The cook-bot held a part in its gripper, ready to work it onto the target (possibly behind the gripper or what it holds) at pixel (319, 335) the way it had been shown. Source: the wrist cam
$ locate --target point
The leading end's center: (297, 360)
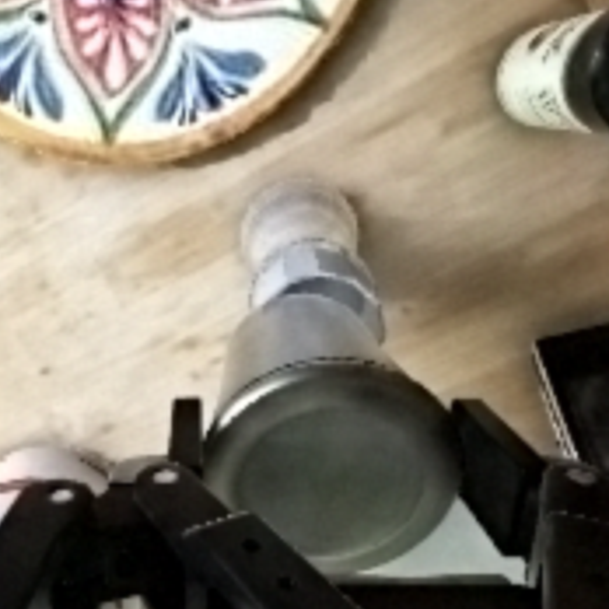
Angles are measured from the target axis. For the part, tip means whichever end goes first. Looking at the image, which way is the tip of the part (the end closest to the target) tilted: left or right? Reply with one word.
left

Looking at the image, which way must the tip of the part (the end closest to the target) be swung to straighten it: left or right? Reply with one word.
right

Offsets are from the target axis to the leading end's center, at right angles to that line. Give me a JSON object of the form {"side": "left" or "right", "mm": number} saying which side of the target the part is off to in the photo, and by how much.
{"side": "left", "mm": 8}

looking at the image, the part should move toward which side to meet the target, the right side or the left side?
the right side

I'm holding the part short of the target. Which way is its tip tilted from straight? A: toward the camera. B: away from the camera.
A

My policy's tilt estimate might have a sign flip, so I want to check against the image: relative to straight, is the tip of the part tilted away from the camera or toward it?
The tip is tilted toward the camera.

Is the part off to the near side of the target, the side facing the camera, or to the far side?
far

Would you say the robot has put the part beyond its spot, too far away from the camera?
Yes
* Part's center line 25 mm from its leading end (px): (308, 402)
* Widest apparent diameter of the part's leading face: 149 px
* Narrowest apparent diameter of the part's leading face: 127 px
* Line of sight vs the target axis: 20 degrees
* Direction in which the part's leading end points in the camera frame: [0.02, -0.48, 0.88]
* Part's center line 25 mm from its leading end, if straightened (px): (301, 392)
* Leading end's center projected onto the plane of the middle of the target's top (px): (297, 356)
